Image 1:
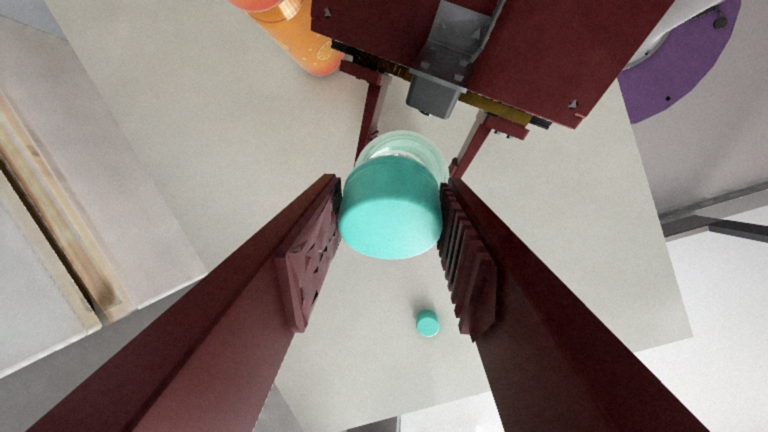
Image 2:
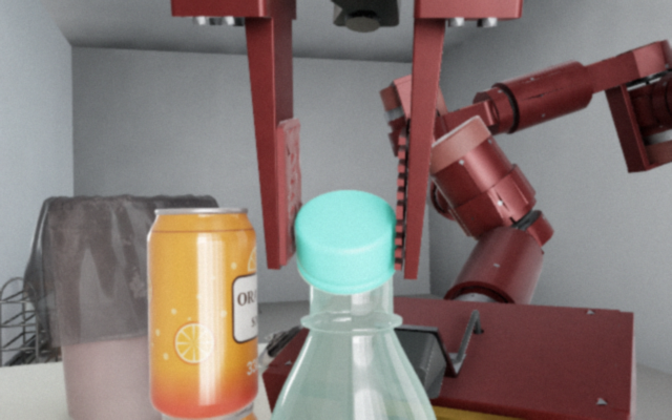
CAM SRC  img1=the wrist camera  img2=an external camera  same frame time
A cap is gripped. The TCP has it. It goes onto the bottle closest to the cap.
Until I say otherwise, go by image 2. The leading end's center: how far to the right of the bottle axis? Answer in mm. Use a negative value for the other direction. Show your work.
Leading end at [347, 258], bottle at [351, 317]
Gap along the axis ≈ 19.6 mm
Pushed straight on, it lands at [348, 318]
Its miss has a component of 3.1 px left
Scale that way ≈ 3.03 px/mm
Offset = 3.1 / 3.03 = 1.0 mm
Answer: -1.0
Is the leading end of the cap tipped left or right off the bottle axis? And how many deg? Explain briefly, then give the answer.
Leading end at [347, 258]
10 mm back along its center line: [346, 235]
If it were straight, that would be at [346, 228]
The difference has a component of 0.7 px left
At about 3.1 px/mm, that's 0.7 / 3.1 = 0.2 mm
Its rear end leans asin(0.2 / 10) = 1° that way, so its leading end points right
Answer: 1° right
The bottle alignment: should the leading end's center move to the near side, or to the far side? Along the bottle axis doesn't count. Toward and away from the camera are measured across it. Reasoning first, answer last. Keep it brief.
Leading end at [347, 258], bottle at [351, 317]
Gap along the axis ≈ 19.6 mm
Pushed straight on, it lands at [348, 318]
Its miss has a component of 1.2 px to the near side
Scale that way ≈ 0.56 px/mm
Offset = 1.2 / 0.56 = 2.1 mm
Answer: Far side
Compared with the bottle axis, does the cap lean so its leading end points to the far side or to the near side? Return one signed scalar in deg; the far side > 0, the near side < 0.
37
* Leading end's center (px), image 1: [390, 195]
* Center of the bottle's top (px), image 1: [396, 185]
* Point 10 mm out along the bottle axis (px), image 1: [394, 187]
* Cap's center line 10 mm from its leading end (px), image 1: [390, 216]
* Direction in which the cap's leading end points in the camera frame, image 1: [0.05, -0.75, 0.66]
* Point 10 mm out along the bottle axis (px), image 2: [351, 287]
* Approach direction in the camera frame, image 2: [0.02, 1.00, 0.00]
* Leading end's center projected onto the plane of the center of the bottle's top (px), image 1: [394, 190]
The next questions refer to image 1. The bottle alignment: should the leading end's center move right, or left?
Right
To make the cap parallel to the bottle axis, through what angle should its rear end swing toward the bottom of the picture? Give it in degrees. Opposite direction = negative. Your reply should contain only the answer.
-37
